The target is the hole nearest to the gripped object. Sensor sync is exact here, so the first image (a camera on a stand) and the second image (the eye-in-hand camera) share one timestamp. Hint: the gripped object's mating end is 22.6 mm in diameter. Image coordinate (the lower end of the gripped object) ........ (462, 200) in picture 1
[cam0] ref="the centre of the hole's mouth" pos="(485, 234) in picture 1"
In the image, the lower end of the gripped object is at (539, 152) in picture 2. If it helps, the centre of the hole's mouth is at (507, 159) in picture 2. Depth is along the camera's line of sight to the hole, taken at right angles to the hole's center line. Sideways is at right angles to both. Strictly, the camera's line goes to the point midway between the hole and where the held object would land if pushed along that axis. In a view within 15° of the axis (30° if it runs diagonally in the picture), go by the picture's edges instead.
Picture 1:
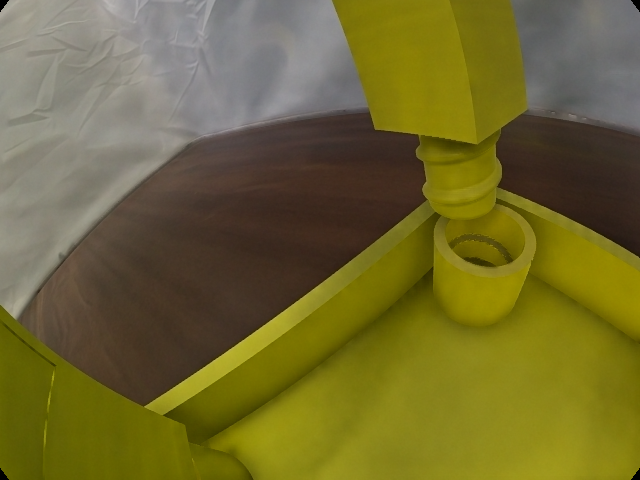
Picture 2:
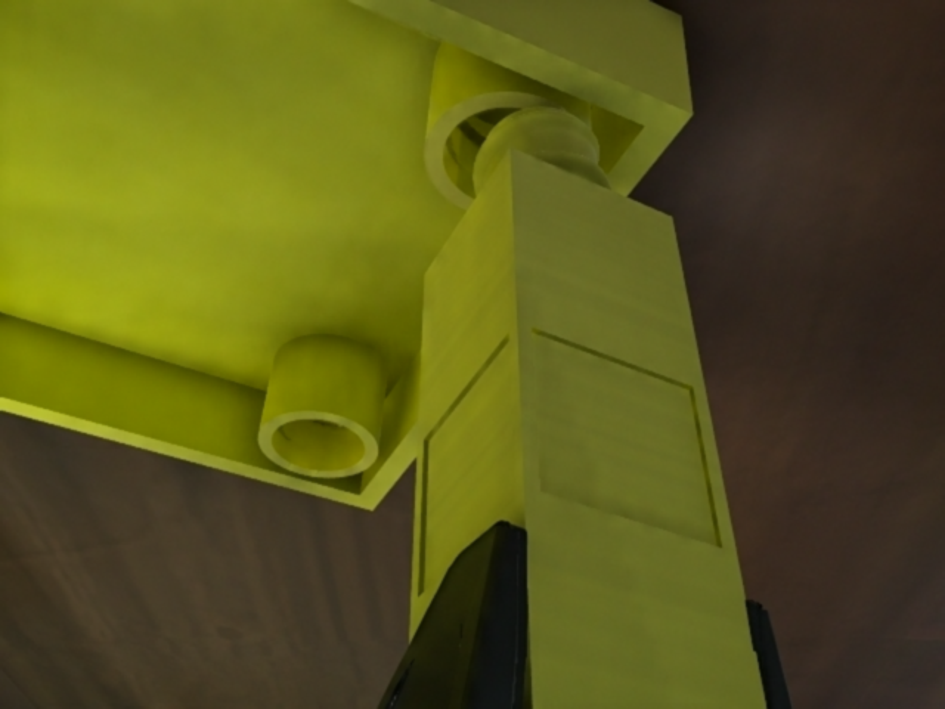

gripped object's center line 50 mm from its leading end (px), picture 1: (432, 20)
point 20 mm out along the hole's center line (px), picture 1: (492, 174)
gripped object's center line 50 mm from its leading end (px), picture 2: (554, 357)
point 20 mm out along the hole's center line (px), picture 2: (504, 234)
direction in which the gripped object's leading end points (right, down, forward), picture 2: [0.00, -0.74, 0.68]
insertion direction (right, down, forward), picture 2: [0.05, -0.78, 0.62]
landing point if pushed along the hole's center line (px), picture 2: (540, 126)
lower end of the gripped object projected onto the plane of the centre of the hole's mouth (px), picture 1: (461, 218)

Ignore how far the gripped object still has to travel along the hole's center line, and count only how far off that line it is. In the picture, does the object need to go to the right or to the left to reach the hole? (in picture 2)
It needs to go to the left.

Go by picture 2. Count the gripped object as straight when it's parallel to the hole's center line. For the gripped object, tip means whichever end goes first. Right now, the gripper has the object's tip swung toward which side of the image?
Left

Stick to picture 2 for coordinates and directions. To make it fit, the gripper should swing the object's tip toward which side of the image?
Right

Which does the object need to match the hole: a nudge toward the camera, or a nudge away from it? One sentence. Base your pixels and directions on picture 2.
It needs a nudge away from the camera.

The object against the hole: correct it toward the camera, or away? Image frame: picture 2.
away

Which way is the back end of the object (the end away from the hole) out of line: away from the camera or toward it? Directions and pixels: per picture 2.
Toward it

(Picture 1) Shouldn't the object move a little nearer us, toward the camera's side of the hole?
Yes

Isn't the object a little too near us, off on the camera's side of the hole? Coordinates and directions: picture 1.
No
